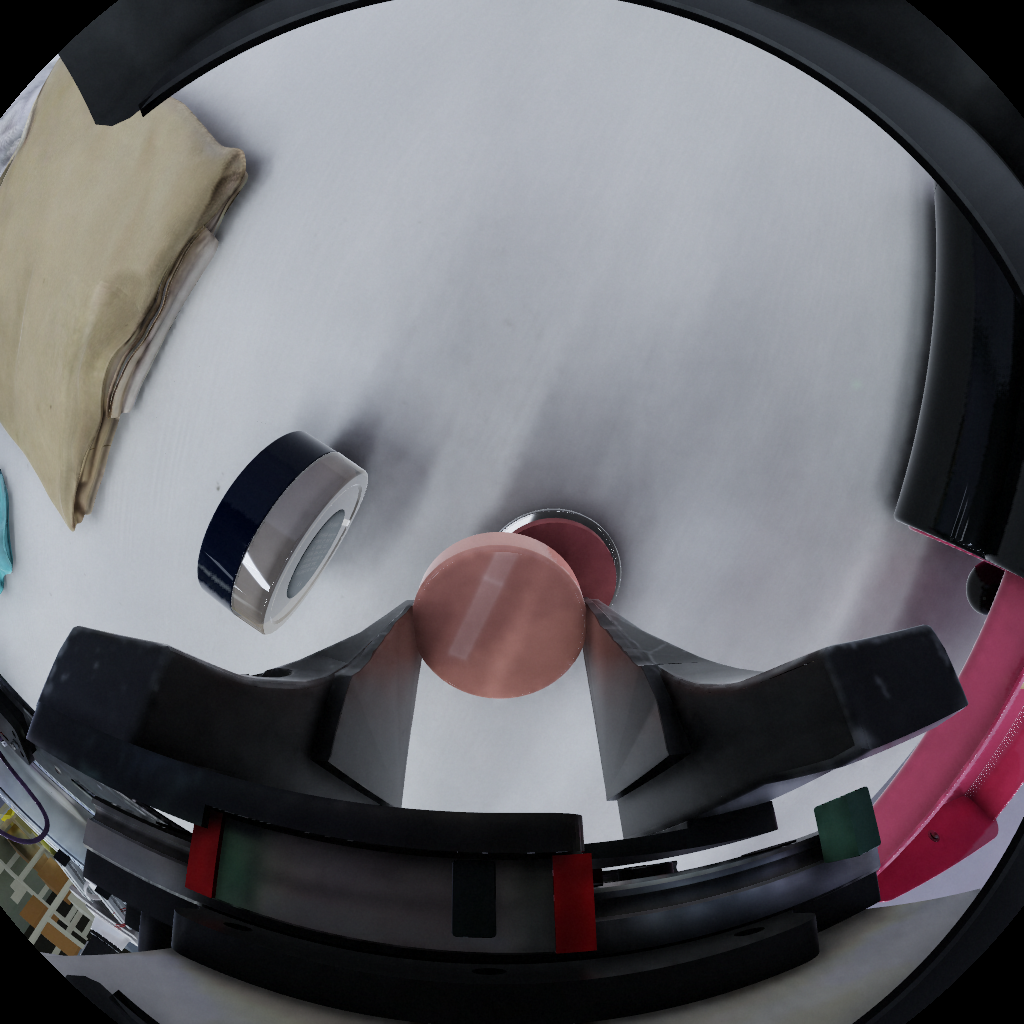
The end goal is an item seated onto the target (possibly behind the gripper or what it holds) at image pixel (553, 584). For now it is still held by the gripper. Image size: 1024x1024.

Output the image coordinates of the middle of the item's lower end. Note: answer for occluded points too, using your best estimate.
(499, 611)
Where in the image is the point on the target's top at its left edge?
(487, 590)
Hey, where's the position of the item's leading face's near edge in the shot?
(490, 531)
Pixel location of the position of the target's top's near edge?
(549, 522)
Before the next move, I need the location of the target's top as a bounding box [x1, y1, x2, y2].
[487, 521, 616, 640]
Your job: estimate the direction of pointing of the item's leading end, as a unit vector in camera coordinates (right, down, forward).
[-0.01, -0.25, 0.97]
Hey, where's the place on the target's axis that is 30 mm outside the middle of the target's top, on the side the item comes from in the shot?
(561, 623)
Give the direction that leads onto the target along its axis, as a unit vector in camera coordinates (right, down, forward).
[0.00, -0.25, 0.97]
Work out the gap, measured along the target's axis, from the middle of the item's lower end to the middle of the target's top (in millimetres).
17.7 mm
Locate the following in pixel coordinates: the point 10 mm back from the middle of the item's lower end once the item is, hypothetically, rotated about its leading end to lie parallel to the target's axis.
(498, 625)
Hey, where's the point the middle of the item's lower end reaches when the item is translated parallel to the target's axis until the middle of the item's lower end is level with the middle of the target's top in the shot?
(500, 589)
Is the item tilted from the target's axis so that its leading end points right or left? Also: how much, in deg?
0 deg
